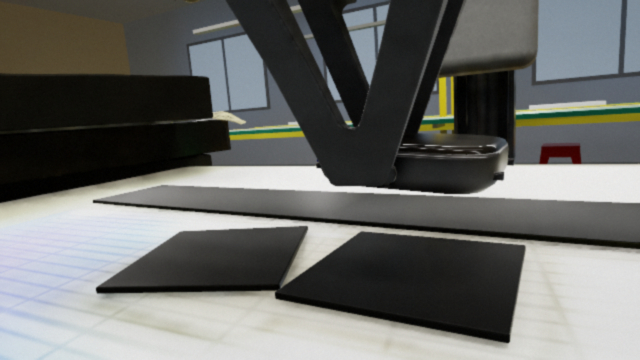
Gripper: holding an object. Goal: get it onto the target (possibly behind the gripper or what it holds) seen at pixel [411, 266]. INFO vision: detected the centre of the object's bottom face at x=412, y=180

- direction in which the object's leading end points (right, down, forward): [0.03, 0.98, 0.19]
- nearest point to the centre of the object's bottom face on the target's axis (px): x=408, y=190
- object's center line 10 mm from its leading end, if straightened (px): x=411, y=146
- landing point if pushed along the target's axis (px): x=415, y=248
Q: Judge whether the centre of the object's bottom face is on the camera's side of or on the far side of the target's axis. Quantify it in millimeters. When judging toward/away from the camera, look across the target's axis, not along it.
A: far side, 14.1 mm
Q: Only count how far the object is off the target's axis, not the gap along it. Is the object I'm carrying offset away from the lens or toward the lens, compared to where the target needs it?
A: It's offset away from the lens.
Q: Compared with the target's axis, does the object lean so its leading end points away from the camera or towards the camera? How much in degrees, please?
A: away, 1 degree
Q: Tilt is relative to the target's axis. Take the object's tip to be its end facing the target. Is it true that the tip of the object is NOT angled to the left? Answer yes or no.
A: no
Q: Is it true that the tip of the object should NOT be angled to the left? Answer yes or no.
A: yes
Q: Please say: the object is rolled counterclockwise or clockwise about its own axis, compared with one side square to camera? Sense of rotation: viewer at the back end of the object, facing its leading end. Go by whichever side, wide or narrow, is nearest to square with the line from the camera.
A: clockwise
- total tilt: 3 degrees
